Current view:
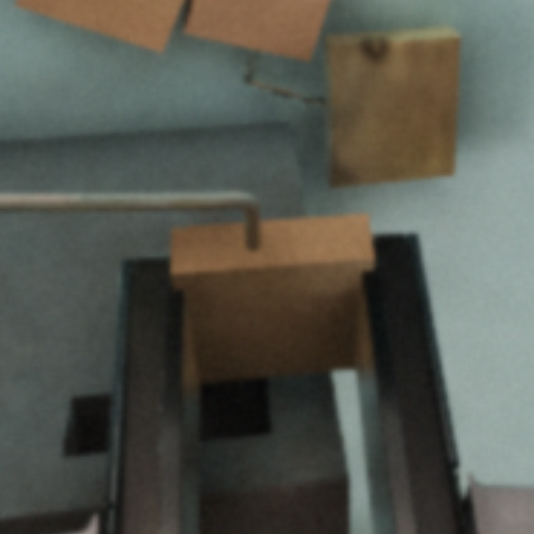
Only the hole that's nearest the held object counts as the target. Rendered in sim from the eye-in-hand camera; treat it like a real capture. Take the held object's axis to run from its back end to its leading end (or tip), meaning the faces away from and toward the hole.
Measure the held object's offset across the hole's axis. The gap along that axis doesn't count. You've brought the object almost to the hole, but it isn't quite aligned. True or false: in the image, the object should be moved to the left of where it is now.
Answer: True
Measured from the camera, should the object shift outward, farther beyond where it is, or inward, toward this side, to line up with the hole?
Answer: Inward
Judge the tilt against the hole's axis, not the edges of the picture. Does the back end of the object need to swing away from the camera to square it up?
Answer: Yes
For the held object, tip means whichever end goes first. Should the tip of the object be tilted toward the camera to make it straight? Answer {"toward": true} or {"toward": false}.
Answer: {"toward": true}
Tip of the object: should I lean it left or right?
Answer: Left.
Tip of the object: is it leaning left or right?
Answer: Right.
